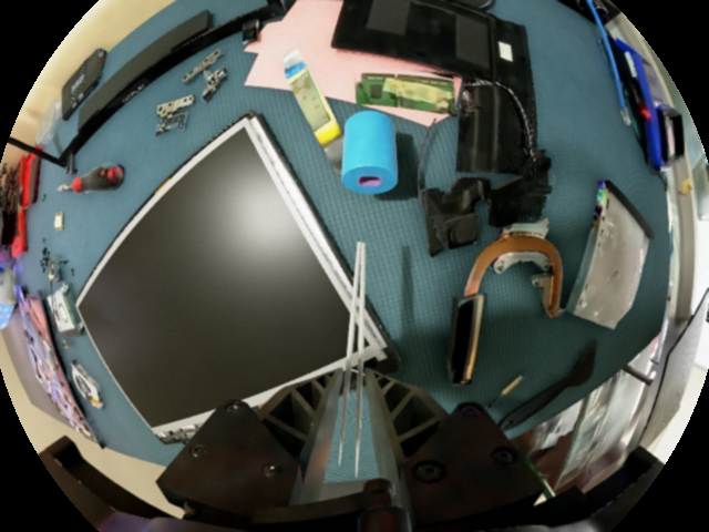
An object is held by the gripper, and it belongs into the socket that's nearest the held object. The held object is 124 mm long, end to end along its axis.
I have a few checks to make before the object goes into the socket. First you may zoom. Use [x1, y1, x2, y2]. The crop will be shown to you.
[260, 110, 470, 320]
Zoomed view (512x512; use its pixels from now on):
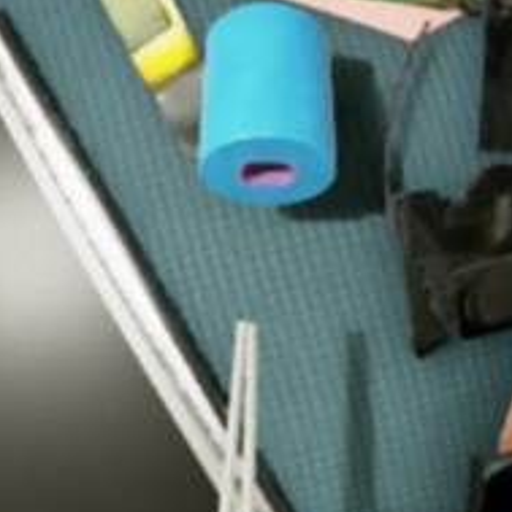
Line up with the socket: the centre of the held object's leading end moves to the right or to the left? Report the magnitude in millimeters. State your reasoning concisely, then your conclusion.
Leading end at (247, 322), socket at (267, 173)
Gap along the axis ≈ 33.8 mm
Pushed straight in, it lands at (250, 164)
Its miss has a component of 17.3 px to the left
Scale that way ≈ 4.9 px/mm
Offset = 17.3 / 4.9 = 3.5 mm
So: 3.5 mm right
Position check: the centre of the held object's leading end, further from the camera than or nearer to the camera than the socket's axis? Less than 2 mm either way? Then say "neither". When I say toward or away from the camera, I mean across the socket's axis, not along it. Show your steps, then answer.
Leading end at (247, 322), socket at (267, 173)
Gap along the axis ≈ 33.8 mm
Pushed straight in, it lands at (250, 164)
Its miss has a component of 8.6 px nearer to the camera
Scale that way ≈ 2.49 px/mm
Offset = 8.6 / 2.49 = 3.5 mm
So: nearer
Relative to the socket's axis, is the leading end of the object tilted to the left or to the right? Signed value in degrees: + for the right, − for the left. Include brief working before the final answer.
Leading end at (247, 322)
30 mm back along its center line: (238, 487)
If it were straight, that would be at (243, 488)
The difference has a component of 5.1 px to the left
At about 5.65 px/mm, that's 5.1 / 5.65 = 0.9 mm
Its back end leans asin(0.9 / 30) = 2° that way, so its leading end points to the right
So: 2
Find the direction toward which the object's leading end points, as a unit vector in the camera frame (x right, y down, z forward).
[0.05, -1.00, 0.08]
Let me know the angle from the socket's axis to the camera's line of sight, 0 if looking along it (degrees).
59
